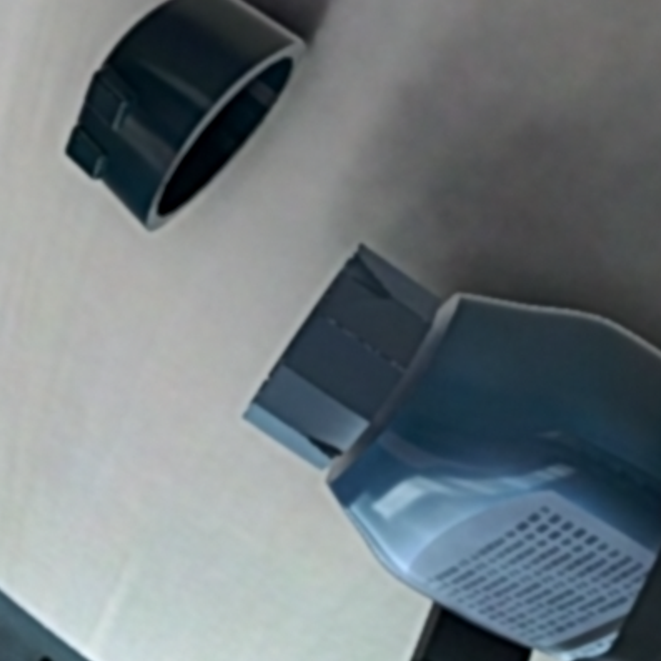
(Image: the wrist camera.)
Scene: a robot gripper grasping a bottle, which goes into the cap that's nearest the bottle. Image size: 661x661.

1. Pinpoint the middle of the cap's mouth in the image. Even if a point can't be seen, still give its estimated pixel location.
(225, 137)
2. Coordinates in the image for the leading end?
(300, 328)
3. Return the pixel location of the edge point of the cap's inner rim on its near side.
(212, 116)
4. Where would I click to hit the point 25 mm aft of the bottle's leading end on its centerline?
(422, 413)
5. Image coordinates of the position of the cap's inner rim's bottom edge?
(158, 217)
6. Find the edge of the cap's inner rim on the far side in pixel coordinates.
(236, 153)
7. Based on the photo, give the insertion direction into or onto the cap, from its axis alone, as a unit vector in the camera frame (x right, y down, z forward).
[-0.75, -0.64, -0.13]
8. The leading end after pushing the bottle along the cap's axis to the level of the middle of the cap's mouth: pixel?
(163, 210)
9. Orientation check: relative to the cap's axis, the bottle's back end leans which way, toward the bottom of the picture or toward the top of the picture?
up
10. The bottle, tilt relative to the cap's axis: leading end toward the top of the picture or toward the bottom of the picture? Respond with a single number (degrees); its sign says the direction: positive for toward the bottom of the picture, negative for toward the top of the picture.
4
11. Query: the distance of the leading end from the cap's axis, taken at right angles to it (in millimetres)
16.1
